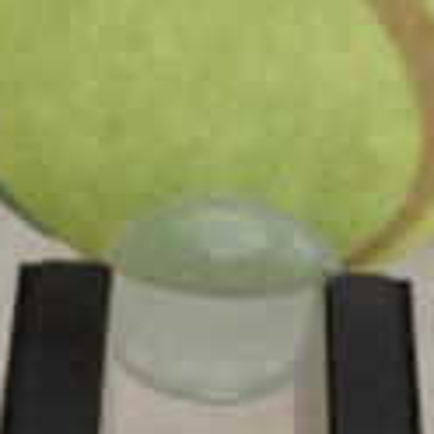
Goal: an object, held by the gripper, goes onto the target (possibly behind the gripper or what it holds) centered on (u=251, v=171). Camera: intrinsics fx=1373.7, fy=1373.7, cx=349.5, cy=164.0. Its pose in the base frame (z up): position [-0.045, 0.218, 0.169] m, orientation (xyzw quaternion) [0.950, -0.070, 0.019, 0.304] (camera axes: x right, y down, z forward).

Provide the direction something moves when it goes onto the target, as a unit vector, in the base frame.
[0.00, 0.00, -1.00]

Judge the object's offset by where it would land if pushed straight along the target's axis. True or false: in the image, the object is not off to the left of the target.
False

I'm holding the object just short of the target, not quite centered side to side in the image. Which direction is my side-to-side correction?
Rightward.

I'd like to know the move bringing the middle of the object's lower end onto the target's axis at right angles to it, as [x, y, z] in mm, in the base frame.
[3.6, 4.1, 0.0]

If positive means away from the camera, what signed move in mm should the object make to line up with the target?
-5 mm

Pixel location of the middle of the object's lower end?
[219, 279]

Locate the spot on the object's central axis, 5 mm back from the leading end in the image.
[219, 318]

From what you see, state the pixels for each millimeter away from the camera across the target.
9.3

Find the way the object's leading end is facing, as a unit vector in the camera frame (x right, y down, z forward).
[-0.08, -0.57, 0.82]

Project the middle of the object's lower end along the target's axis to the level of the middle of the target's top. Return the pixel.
[219, 213]

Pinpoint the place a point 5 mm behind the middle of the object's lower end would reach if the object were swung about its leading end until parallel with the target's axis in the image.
[219, 319]

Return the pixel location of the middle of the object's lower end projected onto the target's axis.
[253, 235]
